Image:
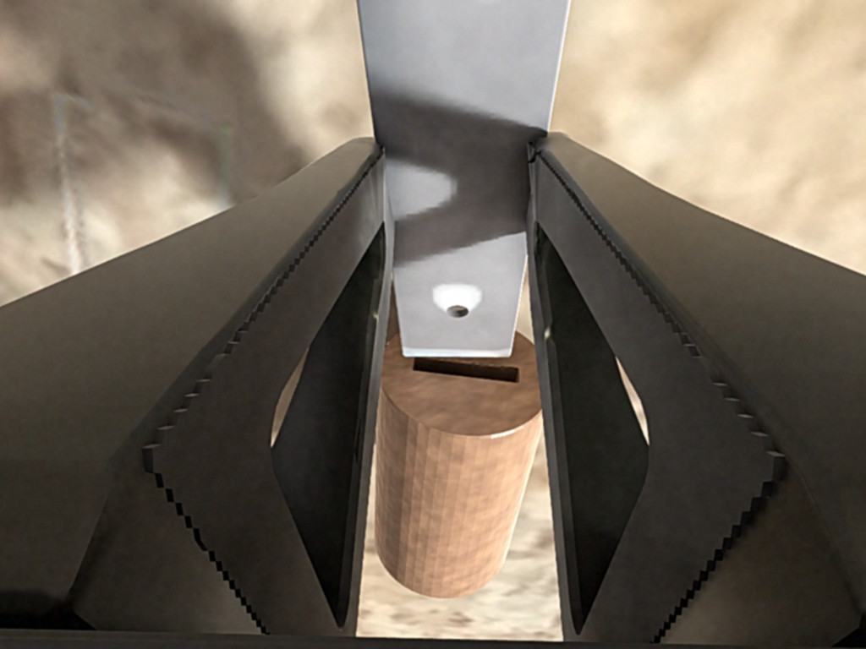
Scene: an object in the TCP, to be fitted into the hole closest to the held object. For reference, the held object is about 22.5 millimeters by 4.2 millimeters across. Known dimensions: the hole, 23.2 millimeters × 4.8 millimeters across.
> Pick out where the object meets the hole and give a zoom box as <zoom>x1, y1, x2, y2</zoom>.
<zoom>200, 0, 730, 530</zoom>
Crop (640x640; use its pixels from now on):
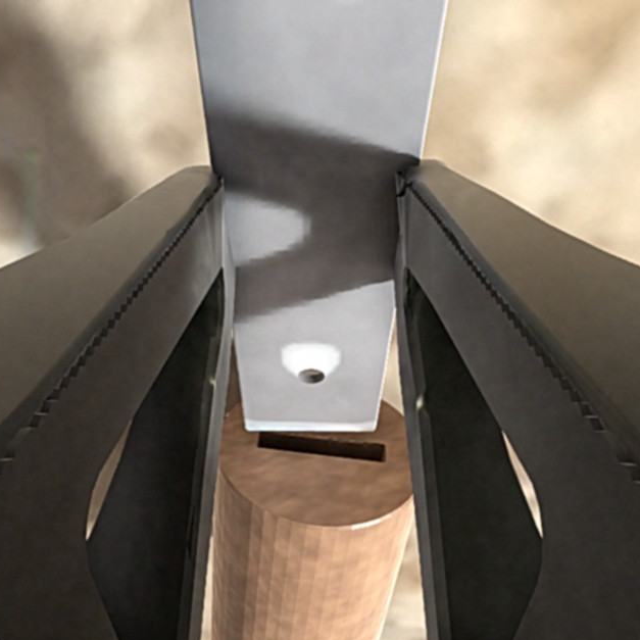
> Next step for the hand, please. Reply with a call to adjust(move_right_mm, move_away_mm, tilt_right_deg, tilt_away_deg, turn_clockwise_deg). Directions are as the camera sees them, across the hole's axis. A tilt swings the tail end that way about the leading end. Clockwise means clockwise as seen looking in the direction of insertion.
adjust(2.6, 0.1, 3, 19, 5)
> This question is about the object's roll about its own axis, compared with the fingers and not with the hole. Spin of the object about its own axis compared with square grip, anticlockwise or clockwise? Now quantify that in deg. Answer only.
0 degrees
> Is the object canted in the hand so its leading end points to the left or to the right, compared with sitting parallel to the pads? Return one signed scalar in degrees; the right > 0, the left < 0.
-1
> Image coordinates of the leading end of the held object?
x=310, y=421
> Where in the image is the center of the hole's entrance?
x=321, y=445
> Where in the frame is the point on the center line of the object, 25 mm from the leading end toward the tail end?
x=311, y=336
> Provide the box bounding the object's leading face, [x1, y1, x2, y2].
[245, 410, 375, 432]
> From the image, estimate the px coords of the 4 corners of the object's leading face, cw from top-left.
x=246, y=410, x=374, y=411, x=375, y=432, x=245, y=431
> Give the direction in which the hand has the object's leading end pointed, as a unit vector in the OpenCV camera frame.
[0.02, 0.53, 0.85]
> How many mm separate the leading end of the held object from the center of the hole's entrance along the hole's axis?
6 mm
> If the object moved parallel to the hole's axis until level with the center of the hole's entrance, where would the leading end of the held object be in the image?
x=307, y=444
